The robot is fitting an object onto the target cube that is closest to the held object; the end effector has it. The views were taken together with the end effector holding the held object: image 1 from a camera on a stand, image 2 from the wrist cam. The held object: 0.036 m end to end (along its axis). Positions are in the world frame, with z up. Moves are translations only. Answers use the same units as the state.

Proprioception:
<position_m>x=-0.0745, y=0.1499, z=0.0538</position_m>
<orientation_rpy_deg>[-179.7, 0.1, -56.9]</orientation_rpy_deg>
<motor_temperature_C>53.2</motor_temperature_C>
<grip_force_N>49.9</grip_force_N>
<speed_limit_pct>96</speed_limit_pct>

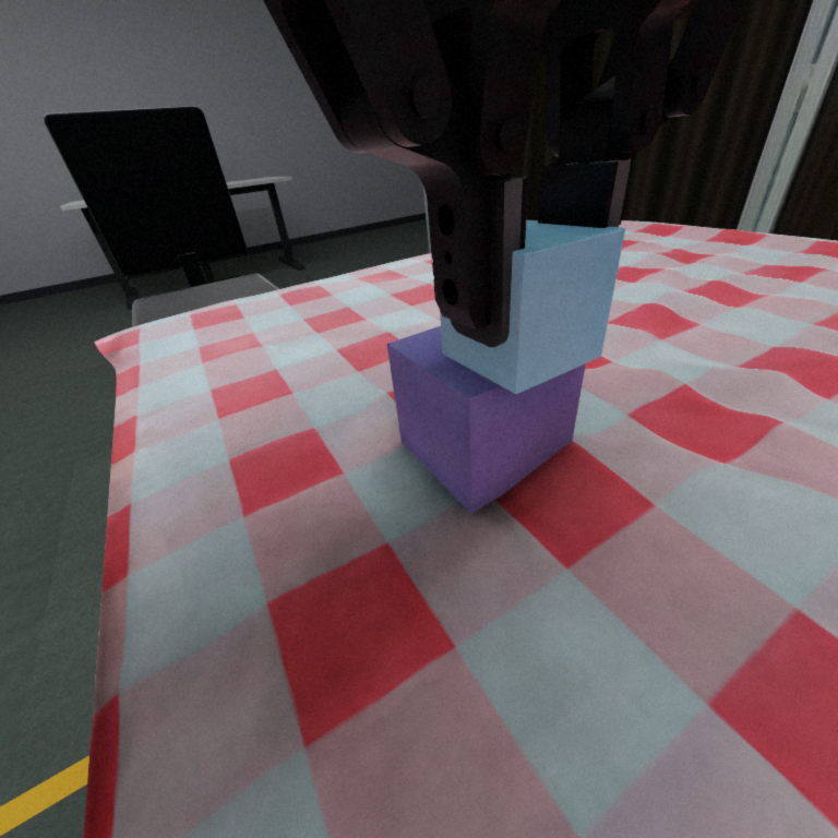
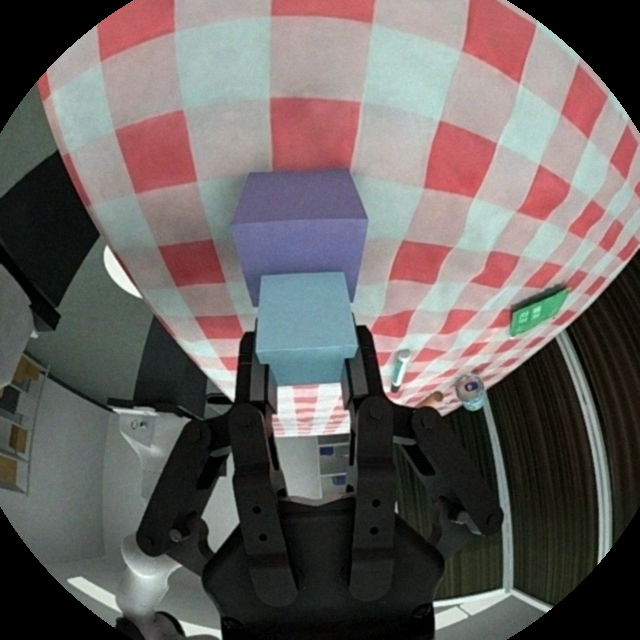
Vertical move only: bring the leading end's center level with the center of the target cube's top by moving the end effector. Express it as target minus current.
x=0.0000, y=0.0000, z=-0.0018
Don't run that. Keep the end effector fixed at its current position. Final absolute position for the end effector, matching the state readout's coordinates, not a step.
x=-0.0745, y=0.1499, z=0.0538
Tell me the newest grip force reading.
49.9 N
